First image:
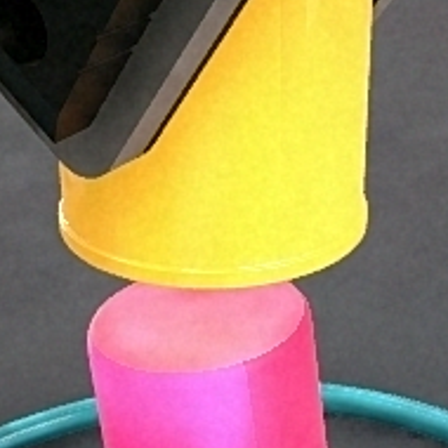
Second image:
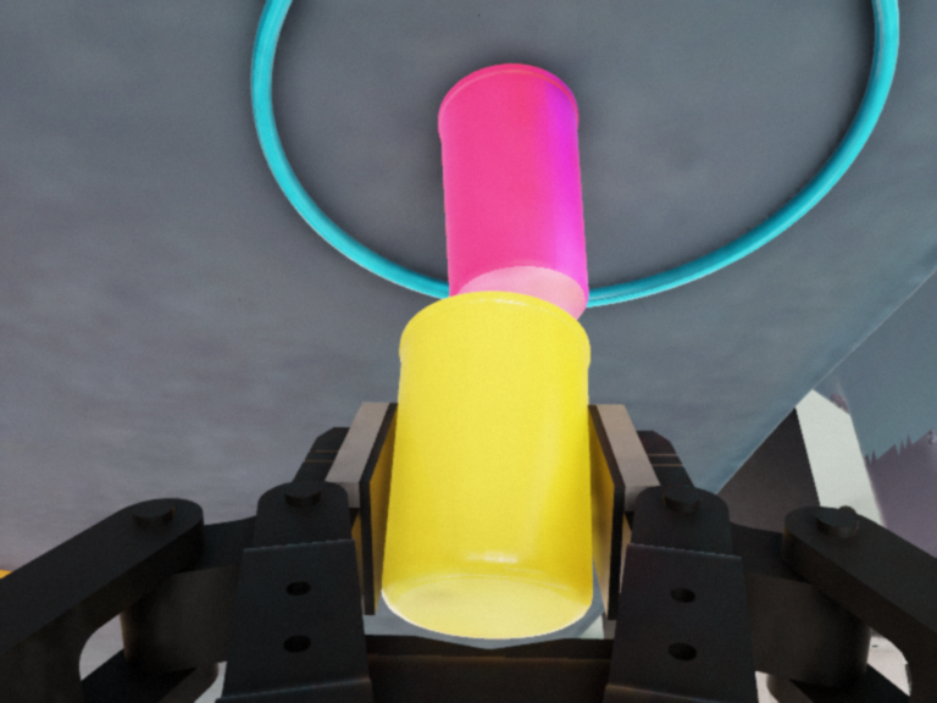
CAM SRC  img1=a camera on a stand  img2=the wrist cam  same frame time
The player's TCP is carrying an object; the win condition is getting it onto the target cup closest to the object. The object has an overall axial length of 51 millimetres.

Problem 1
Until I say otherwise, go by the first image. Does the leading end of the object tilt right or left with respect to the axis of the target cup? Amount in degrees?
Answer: 6 deg left
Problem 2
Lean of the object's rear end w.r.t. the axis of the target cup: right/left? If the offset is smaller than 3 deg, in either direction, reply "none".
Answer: Right
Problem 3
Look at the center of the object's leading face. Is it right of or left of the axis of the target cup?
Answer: Right
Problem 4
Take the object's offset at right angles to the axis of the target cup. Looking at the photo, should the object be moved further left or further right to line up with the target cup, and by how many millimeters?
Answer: Further left, 4 mm
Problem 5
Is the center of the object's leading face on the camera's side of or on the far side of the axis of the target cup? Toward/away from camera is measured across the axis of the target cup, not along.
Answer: Far side
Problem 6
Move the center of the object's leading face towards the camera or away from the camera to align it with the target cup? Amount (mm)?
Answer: 4 mm towards
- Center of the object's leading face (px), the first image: (213, 218)
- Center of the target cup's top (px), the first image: (196, 310)
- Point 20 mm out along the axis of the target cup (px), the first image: (173, 156)
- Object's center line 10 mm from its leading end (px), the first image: (212, 138)
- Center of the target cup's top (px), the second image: (519, 309)
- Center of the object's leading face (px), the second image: (494, 351)
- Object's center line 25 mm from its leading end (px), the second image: (490, 464)
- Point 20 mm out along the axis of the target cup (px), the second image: (525, 395)
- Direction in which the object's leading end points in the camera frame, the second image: [0.05, -0.81, 0.59]
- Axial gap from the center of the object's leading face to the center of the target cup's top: 10 mm
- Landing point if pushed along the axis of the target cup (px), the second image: (492, 309)
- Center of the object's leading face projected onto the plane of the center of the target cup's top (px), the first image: (222, 291)
